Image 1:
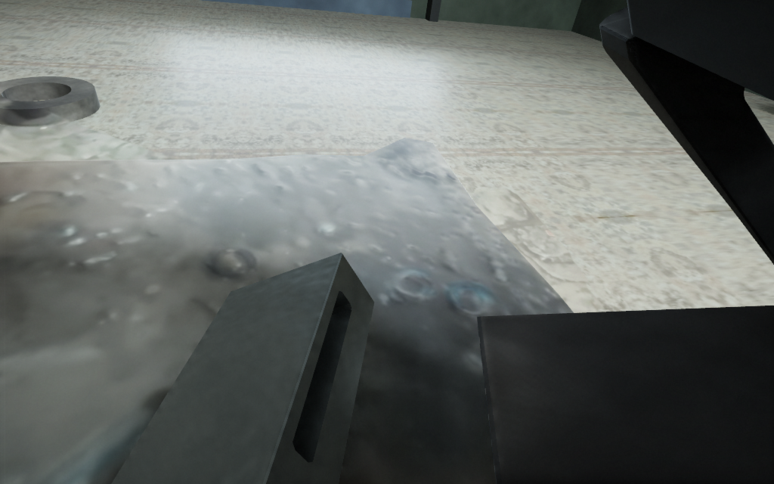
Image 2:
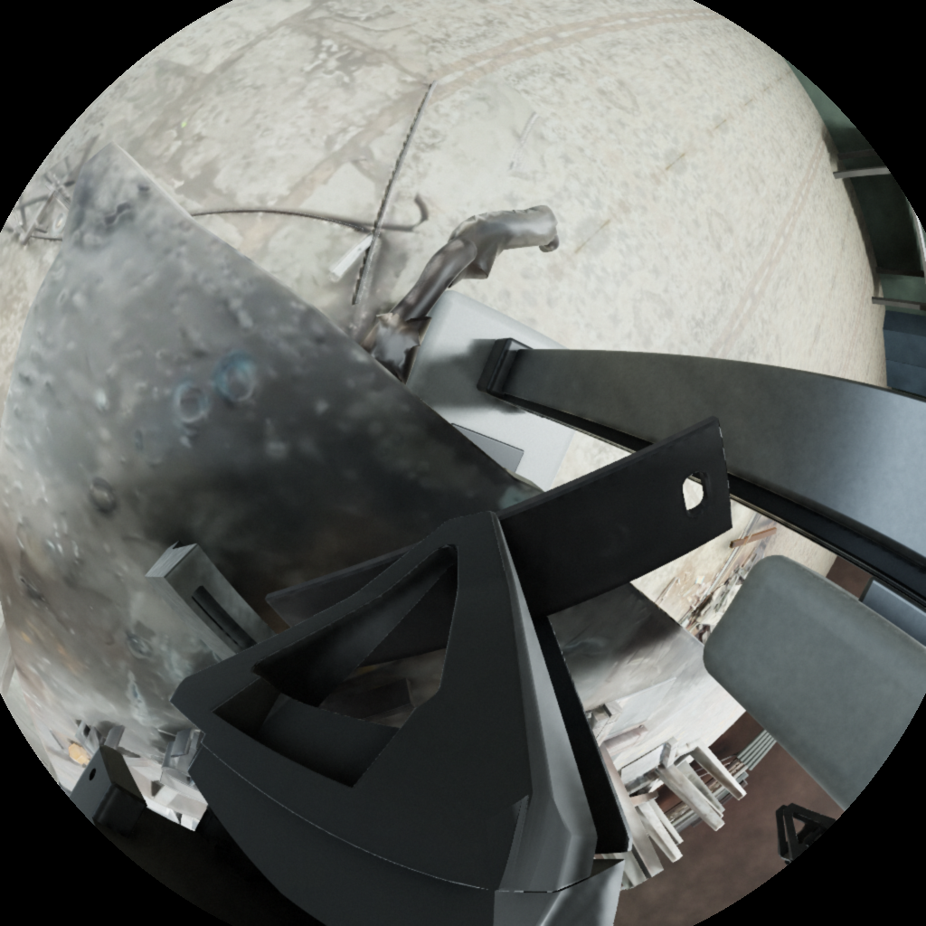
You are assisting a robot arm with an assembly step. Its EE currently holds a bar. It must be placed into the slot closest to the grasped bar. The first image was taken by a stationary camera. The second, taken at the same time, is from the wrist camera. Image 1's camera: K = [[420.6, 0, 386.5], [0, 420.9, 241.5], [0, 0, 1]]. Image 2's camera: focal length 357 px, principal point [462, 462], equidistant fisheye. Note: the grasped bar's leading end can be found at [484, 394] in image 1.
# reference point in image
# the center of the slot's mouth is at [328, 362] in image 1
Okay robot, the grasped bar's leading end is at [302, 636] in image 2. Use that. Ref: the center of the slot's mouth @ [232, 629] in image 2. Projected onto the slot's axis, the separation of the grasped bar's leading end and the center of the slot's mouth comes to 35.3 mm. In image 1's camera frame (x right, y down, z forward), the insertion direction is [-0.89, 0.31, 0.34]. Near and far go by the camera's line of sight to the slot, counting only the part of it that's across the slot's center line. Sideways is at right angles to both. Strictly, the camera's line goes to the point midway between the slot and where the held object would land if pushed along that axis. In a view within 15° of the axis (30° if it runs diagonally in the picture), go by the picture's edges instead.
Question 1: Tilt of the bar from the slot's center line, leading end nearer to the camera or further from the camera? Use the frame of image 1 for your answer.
nearer
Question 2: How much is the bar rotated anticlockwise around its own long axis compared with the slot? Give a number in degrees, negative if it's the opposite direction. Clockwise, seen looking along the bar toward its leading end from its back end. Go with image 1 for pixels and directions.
-1
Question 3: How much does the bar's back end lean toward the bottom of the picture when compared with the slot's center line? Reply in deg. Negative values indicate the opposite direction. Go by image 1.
11
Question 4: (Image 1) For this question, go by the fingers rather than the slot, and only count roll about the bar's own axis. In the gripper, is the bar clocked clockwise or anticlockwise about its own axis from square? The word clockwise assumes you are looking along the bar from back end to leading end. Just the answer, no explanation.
clockwise
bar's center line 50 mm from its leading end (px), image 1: [758, 392]
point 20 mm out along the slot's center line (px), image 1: [401, 343]
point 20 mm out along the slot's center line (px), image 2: [252, 634]
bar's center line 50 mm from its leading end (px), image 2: [415, 607]
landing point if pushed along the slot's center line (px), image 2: [259, 628]
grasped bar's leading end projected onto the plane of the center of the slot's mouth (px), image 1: [339, 422]
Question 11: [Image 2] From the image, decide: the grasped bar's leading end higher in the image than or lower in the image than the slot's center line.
higher
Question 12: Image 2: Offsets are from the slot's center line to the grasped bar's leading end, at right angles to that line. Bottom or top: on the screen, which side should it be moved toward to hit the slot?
bottom
